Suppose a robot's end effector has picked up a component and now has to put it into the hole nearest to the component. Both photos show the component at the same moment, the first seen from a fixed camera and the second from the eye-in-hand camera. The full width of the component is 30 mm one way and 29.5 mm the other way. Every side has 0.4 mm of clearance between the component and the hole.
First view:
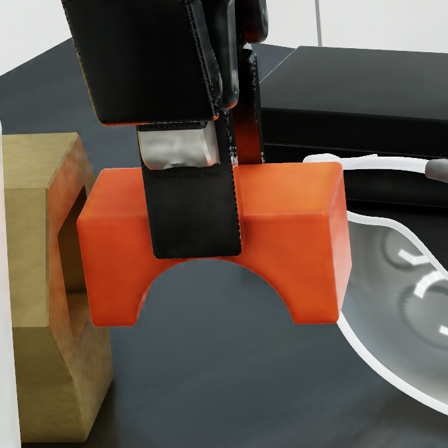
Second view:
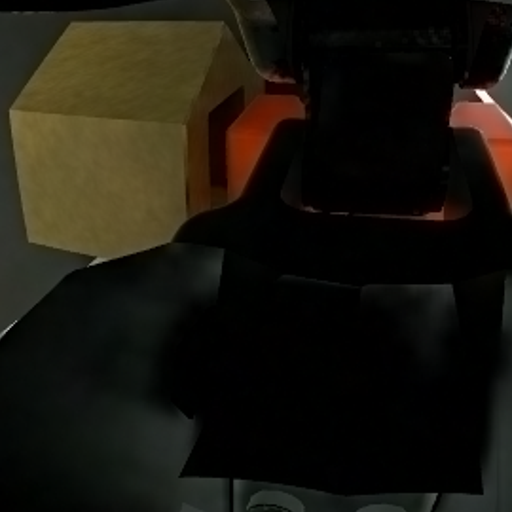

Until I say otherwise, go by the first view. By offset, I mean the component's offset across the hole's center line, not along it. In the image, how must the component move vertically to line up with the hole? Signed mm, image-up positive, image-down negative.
-4.2 mm
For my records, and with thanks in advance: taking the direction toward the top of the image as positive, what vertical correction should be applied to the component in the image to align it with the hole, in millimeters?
-4.2 mm
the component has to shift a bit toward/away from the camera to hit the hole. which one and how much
away, 3.0 mm
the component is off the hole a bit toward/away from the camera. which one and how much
toward, 3.0 mm
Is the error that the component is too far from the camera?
No
